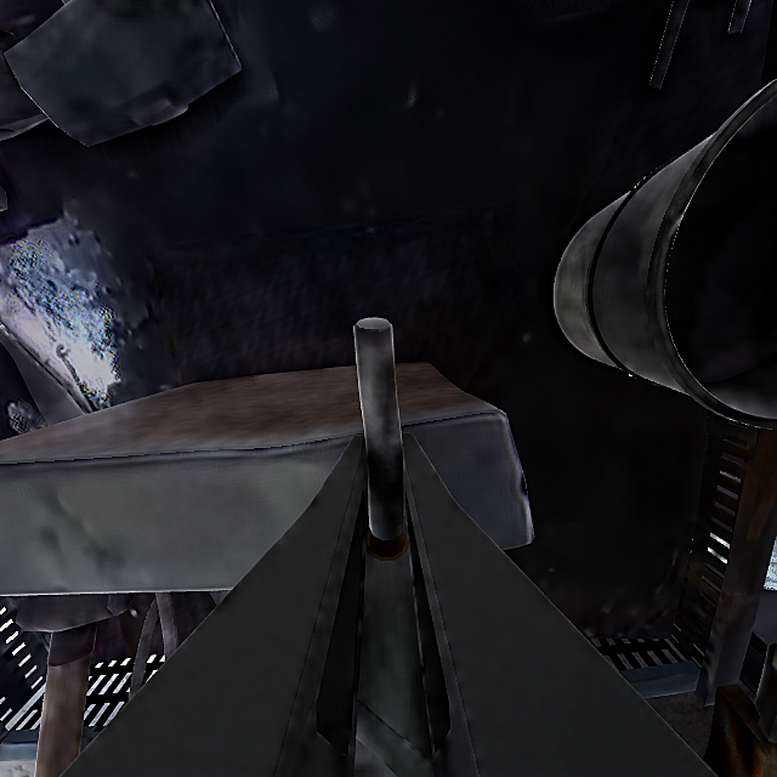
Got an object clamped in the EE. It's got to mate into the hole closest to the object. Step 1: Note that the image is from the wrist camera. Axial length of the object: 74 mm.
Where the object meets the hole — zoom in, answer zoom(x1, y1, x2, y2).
zoom(270, 420, 480, 630)
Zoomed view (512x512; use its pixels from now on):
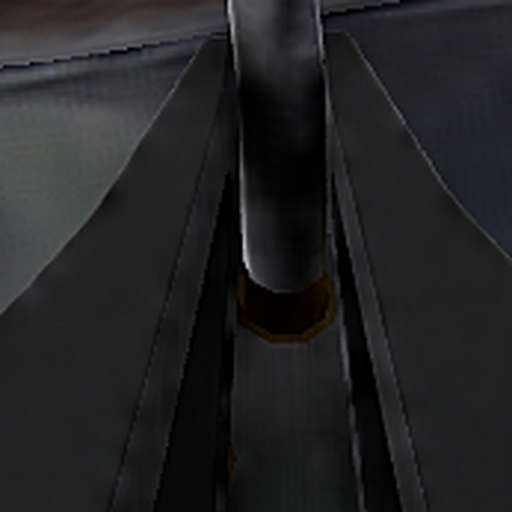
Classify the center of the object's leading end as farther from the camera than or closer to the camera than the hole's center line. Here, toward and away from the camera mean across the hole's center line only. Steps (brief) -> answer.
Leading end at [285, 259], hole at [283, 296]
Gap along the axis ≈ 3.1 mm
Pushed straight in, it lands at [284, 275]
Its miss has a component of 20.7 px farther from the camera
Scale that way ≈ 5.99 px/mm
Offset = 20.7 / 5.99 = 3.5 mm
Final answer: farther
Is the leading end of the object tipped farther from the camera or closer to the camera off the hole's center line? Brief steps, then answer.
If it were straight, the object would be seen about 42° from end-on
It's seen about 32° from end-on
Its rear end leans 42 - 32 = 10° closer to the camera, so its leading end points farther from the camera
Final answer: farther
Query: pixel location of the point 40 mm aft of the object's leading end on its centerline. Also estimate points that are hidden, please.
[275, 49]
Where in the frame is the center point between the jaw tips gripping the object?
[278, 68]
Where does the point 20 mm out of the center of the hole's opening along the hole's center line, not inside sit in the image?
[291, 184]
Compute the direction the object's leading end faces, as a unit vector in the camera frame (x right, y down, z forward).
[0.02, 0.83, 0.55]
